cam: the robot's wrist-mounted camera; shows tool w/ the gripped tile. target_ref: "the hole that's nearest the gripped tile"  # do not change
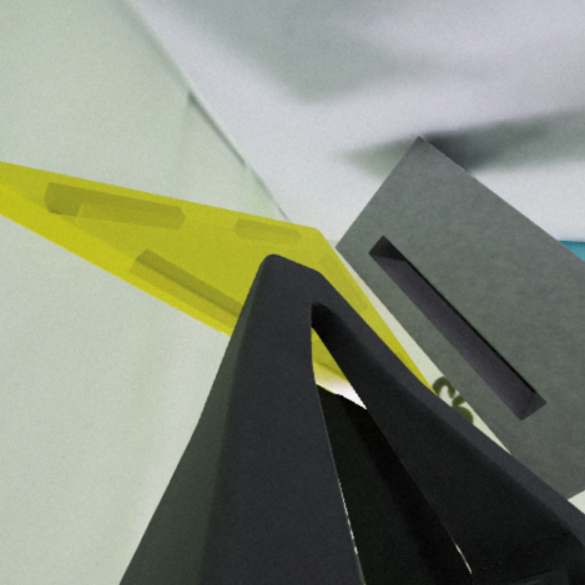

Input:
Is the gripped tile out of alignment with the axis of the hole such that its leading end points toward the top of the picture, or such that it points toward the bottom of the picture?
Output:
up
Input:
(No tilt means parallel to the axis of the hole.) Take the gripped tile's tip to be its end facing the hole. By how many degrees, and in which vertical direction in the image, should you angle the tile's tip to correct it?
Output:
3° down
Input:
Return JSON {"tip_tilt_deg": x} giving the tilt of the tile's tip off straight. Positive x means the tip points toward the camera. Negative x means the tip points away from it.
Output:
{"tip_tilt_deg": -2}
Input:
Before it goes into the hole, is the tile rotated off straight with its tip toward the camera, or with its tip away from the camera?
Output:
It's rotated with its tip away from the camera.
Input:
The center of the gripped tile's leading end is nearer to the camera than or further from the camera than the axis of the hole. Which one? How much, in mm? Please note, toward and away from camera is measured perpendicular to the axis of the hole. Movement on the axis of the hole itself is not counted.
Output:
8.1 mm further
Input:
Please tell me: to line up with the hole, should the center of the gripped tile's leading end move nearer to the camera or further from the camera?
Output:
nearer
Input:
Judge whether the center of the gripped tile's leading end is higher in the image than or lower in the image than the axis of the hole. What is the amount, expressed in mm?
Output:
0.6 mm lower
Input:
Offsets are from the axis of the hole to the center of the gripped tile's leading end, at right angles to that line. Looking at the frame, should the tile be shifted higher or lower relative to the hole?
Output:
Higher
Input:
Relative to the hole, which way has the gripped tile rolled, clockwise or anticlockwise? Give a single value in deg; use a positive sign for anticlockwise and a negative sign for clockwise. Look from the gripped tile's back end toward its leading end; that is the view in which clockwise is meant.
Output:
-6
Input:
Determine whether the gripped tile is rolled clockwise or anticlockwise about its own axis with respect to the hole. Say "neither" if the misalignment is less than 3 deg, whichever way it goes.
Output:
clockwise
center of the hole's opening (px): (443, 315)
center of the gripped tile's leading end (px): (378, 326)
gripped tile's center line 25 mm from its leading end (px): (324, 341)
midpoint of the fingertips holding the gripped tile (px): (289, 279)
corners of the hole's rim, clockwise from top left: (383, 234), (547, 403), (521, 421), (367, 253)
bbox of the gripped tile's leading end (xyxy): [308, 228, 472, 452]
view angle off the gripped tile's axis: 29 deg
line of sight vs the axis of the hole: 19 deg
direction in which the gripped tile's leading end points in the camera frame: [0.55, -0.02, 0.83]
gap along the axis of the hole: 30.3 mm
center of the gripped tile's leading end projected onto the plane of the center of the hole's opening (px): (421, 320)
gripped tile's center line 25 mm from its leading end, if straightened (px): (320, 335)
